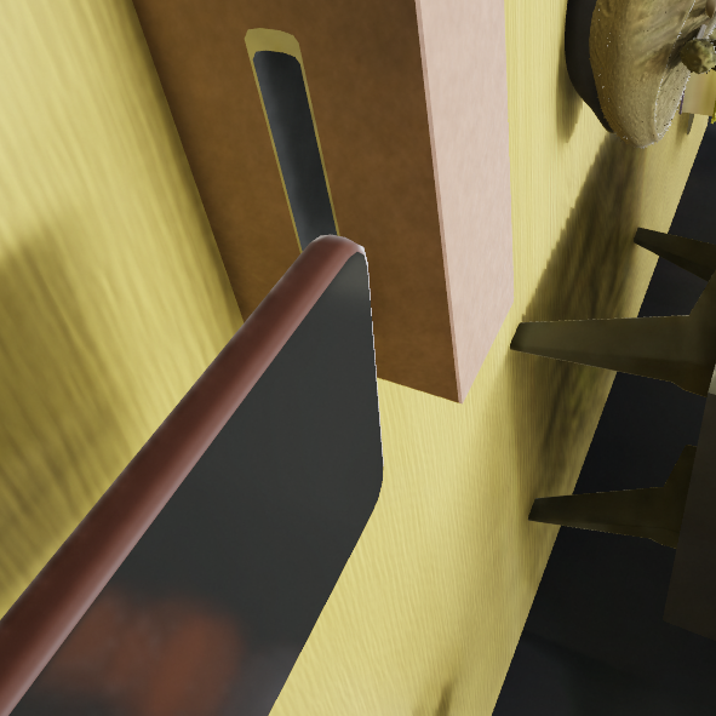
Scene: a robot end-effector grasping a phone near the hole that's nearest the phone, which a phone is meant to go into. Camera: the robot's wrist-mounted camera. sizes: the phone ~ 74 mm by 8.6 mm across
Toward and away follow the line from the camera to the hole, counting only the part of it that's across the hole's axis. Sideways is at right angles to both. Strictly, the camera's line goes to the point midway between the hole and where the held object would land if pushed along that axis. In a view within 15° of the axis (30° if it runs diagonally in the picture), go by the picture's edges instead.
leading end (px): x=361, y=365
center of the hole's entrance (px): x=308, y=198
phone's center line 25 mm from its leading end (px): x=307, y=453
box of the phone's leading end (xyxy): [330, 232, 387, 475]
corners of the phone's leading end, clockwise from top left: x=330, y=232, x=369, y=239, x=387, y=475, x=355, y=465
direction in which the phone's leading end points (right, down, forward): [0.42, -0.56, 0.72]
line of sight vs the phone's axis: 50°
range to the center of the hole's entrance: 20.0 cm
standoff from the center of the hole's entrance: 30.8 mm
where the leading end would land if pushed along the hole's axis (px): x=422, y=267
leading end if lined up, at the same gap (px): x=237, y=287
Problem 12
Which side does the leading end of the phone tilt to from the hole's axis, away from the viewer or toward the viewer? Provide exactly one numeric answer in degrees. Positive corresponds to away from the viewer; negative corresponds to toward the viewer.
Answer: 9
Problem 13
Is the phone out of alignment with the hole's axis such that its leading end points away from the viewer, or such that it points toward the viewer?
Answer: away
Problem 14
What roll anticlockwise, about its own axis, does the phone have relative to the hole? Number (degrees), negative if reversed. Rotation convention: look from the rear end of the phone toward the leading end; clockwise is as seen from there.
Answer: -1
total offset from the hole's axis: 30.8 mm
